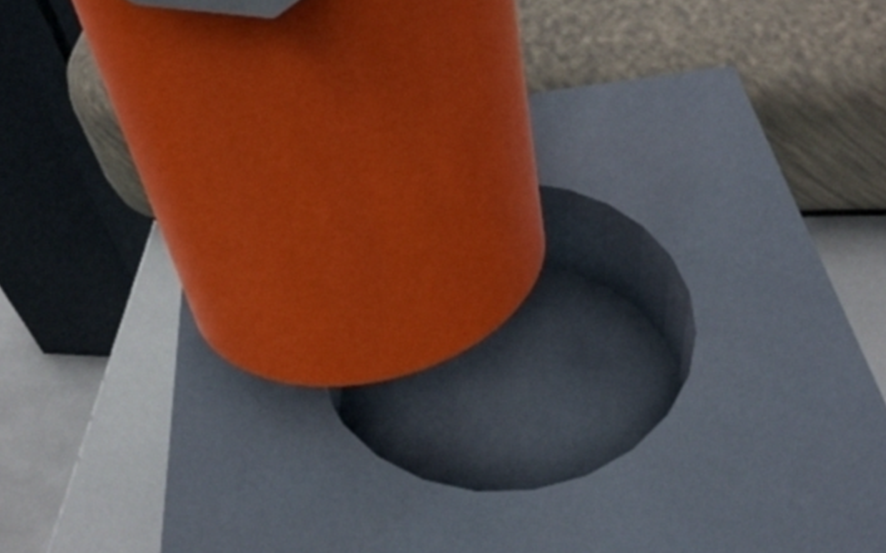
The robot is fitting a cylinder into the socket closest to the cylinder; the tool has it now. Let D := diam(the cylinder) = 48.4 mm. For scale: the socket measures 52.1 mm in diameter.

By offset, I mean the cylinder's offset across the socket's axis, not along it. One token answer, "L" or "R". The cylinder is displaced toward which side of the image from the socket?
L
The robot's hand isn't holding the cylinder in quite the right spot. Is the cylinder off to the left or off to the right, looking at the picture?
It's off to the left.
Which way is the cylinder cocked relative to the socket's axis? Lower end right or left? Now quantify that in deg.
right, 2.0 degrees
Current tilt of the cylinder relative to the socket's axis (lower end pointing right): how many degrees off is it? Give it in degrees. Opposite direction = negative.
+2.0
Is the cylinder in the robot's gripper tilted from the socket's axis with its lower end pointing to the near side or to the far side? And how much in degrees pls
near side, 12.9 degrees
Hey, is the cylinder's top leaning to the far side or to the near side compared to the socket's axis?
far side
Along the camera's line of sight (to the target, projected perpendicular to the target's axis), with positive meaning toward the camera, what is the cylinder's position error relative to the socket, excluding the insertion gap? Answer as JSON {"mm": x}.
{"mm": -6.7}
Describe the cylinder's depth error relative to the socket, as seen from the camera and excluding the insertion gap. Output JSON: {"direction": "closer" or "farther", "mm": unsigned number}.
{"direction": "farther", "mm": 6.7}
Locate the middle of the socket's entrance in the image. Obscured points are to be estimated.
(502, 319)
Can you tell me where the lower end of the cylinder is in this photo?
(369, 263)
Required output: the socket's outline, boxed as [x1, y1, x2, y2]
[316, 183, 695, 492]
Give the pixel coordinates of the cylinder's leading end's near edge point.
(377, 385)
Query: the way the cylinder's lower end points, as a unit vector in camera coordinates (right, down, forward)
[0.15, 0.80, 0.58]
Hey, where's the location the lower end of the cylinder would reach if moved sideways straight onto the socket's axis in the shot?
(498, 281)
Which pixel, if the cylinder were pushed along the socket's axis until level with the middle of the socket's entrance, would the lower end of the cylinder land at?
(377, 301)
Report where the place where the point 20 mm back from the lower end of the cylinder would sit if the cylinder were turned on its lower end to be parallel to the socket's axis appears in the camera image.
(345, 160)
